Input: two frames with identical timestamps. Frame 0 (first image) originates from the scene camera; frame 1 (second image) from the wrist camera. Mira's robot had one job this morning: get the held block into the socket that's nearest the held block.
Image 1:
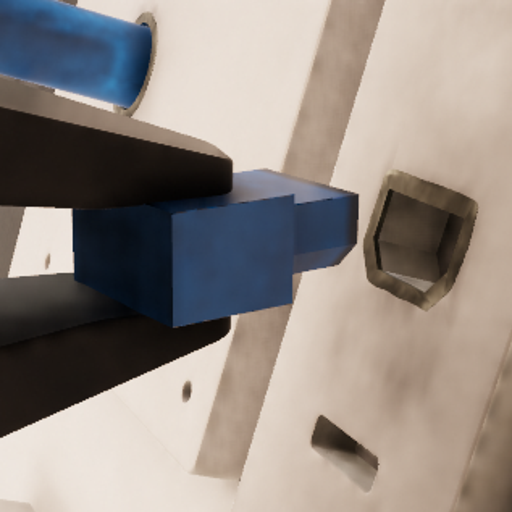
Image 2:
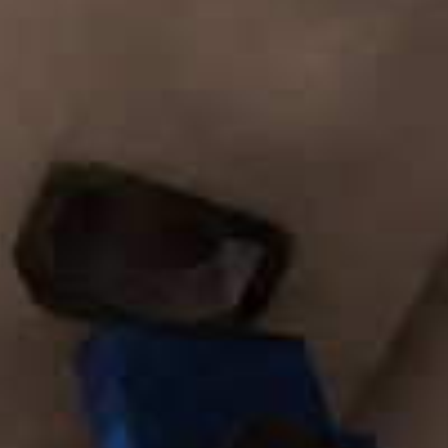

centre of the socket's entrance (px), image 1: (412, 241)
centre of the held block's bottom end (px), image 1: (308, 218)
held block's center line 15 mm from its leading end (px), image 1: (201, 235)
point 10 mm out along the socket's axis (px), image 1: (341, 224)
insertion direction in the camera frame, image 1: [0.90, 0.16, 0.39]
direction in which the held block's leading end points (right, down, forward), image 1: [0.84, -0.19, 0.51]
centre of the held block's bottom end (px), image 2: (180, 360)
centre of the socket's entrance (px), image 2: (147, 265)
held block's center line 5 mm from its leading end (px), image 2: (196, 413)
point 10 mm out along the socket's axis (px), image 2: (166, 327)
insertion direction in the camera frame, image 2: [-0.22, -0.59, 0.78]
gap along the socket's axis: 14.5 mm
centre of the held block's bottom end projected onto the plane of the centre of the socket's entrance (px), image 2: (151, 268)
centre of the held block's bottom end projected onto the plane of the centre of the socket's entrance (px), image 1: (413, 243)
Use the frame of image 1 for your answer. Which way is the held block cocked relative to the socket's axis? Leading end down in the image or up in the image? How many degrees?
18 deg up
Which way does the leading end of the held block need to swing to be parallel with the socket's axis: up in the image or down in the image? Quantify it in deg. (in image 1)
18 deg down
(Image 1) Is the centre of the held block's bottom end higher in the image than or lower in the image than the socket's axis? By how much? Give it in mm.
0.2 mm lower
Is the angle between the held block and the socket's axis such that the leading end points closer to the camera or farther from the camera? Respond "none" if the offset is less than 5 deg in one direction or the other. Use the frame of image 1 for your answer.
farther
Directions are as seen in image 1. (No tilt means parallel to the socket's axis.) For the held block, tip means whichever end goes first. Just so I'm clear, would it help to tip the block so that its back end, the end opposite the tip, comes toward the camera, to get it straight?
No
